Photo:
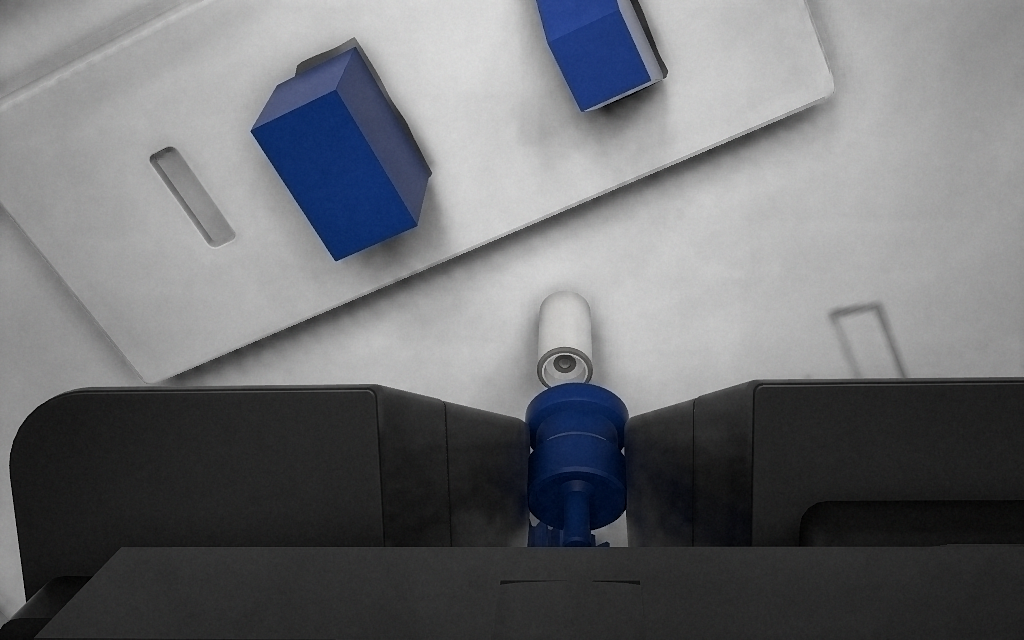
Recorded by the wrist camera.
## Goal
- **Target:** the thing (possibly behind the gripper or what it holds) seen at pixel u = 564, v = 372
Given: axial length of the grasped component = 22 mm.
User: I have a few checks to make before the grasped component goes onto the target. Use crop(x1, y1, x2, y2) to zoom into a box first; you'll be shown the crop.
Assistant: crop(420, 240, 710, 530)
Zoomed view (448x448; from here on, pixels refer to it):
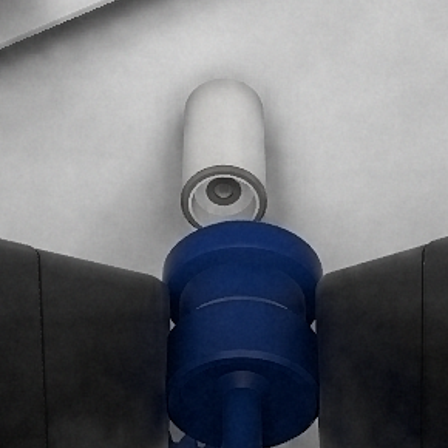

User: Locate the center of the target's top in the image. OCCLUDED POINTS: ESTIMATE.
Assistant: x=223, y=204

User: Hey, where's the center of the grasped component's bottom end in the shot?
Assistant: x=242, y=272

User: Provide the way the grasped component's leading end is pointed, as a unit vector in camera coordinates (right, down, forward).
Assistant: [0.04, -0.67, 0.74]

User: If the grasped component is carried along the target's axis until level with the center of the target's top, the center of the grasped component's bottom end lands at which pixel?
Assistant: x=241, y=190

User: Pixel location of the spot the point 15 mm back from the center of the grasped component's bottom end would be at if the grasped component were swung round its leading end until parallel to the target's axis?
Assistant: x=244, y=381

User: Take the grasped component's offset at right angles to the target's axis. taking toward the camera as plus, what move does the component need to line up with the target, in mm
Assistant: -1.6 mm

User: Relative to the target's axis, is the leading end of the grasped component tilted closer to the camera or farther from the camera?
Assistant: Closer

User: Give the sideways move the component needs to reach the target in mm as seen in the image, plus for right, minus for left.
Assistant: -1.7 mm

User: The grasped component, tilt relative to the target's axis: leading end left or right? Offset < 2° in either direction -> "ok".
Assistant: ok
